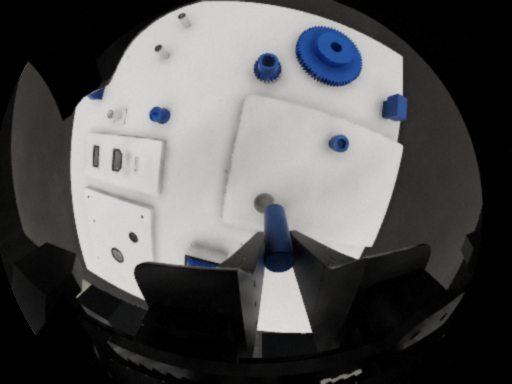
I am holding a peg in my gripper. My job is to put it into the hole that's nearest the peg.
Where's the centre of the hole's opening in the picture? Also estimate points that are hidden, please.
[264, 203]

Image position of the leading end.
[274, 213]

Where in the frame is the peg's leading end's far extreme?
[275, 221]

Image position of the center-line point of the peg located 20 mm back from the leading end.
[276, 229]

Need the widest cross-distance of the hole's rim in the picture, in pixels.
21

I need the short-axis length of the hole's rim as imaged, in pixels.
20

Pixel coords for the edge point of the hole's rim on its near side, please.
[262, 193]

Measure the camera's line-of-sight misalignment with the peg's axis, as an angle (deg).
31

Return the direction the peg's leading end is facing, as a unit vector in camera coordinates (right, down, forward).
[0.03, -0.42, 0.91]

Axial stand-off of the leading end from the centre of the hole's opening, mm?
Can't tell exactly from this far: roughly 1 to 16 mm. A closer look would settle it.

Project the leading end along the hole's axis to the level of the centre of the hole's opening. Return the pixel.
[273, 207]

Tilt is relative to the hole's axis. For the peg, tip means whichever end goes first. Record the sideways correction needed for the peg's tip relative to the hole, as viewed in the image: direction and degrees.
Left, 2°

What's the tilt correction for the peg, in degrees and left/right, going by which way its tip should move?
2° left

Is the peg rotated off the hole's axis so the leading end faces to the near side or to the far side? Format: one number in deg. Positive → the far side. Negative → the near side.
-11

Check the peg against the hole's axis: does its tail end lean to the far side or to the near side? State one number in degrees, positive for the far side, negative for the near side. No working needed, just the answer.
11

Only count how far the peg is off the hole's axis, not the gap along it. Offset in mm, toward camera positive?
-4.7 mm

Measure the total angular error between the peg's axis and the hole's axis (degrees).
11
